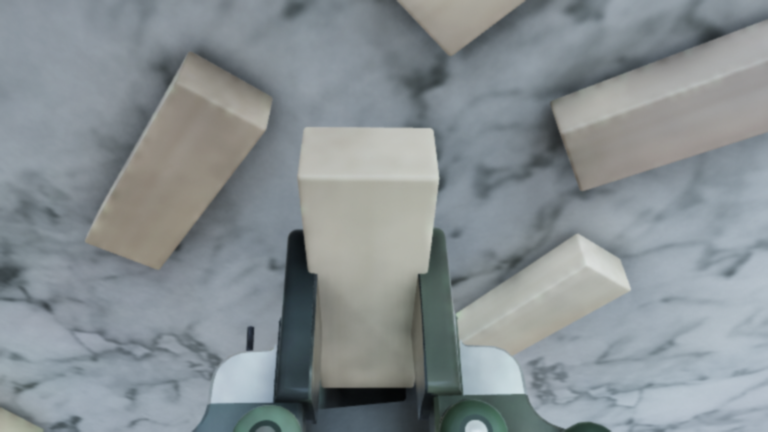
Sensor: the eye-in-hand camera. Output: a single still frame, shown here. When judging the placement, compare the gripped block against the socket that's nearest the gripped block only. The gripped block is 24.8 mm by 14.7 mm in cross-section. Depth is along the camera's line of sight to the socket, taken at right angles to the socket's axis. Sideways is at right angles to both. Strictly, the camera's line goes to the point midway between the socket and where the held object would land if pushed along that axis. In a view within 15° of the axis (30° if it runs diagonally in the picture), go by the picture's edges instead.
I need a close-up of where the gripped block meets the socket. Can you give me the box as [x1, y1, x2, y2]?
[170, 52, 550, 432]
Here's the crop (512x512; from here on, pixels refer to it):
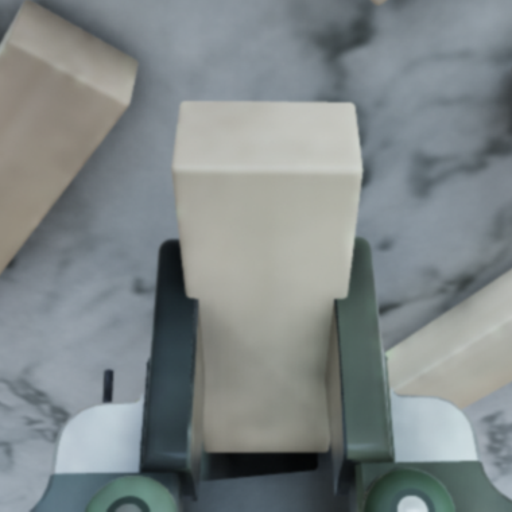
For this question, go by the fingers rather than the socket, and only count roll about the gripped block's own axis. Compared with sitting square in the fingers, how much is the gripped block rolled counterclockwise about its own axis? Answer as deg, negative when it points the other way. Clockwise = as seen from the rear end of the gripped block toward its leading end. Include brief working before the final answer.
Across its leading end, its midline runs from (205, 421) to (327, 420)
Square in the fingers, that would run from (205, 422) to (327, 419)
So it's rolled about 1° clockwise
=> -1
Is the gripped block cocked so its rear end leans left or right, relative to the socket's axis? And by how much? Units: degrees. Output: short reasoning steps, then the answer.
Leading end at (266, 420)
50 mm back along its center line: (267, 258)
If it were straight, that would be at (190, 269)
The difference has a component of 72.5 px right
At about 6.35 px/mm, that's 72.5 / 6.35 = 11.4 mm
Its rear end leans asin(11.4 / 50) = 13° that way, so its leading end points left
=> Right, 13°
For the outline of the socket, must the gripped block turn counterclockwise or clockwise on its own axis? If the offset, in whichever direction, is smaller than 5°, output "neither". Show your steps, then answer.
Across its leading end, its midline runs from (205, 421) to (327, 420)
Matched to the socket, that would run from (205, 419) to (327, 421)
So it's rolled about 1° counterclockwise
=> neither
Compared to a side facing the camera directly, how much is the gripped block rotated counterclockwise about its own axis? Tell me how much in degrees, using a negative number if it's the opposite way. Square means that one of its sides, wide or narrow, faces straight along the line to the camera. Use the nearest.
0
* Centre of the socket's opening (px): (257, 440)
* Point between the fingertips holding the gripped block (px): (265, 265)
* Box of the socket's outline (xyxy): [196, 401, 318, 481]
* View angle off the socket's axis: 31°
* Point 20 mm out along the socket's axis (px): (231, 392)
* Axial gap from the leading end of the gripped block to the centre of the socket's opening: 6.9 mm
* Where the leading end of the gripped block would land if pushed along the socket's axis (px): (274, 436)
